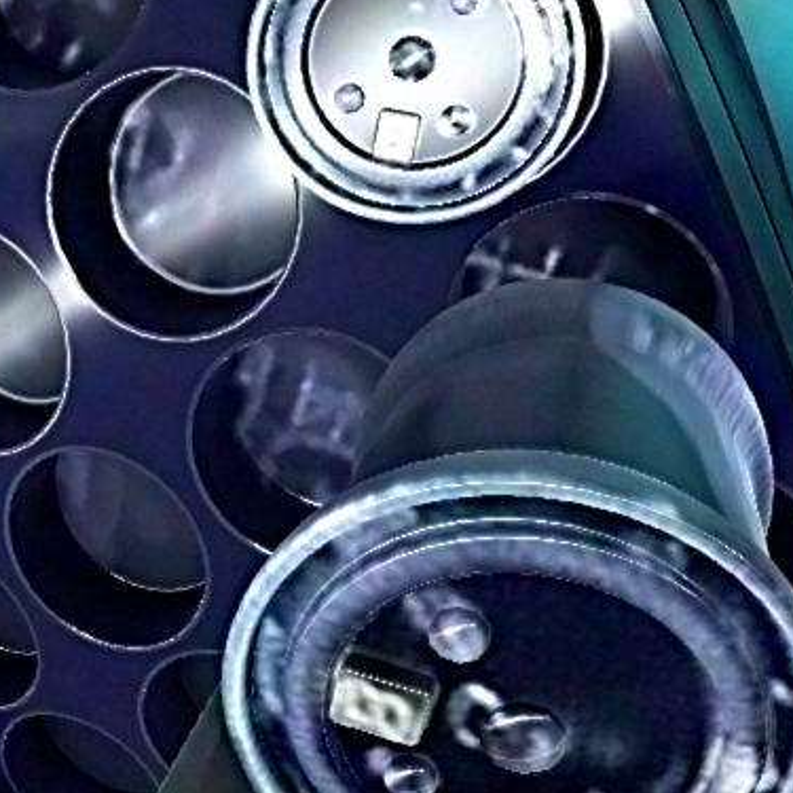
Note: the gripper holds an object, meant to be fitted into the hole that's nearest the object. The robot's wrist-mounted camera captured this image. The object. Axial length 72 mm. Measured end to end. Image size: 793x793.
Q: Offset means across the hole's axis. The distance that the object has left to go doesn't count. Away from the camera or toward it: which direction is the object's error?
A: Toward the camera.
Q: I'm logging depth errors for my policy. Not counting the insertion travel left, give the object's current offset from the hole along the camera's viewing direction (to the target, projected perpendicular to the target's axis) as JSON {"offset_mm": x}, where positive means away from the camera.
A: {"offset_mm": -5.4}
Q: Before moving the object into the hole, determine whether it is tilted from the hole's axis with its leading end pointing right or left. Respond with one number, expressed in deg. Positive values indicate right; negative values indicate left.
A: 1
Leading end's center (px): [564, 470]
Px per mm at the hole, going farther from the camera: 3.7
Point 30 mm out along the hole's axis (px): [578, 379]
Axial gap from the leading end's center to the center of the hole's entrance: 87.1 mm
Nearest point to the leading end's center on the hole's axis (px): [564, 498]
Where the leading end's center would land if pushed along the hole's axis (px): [583, 315]
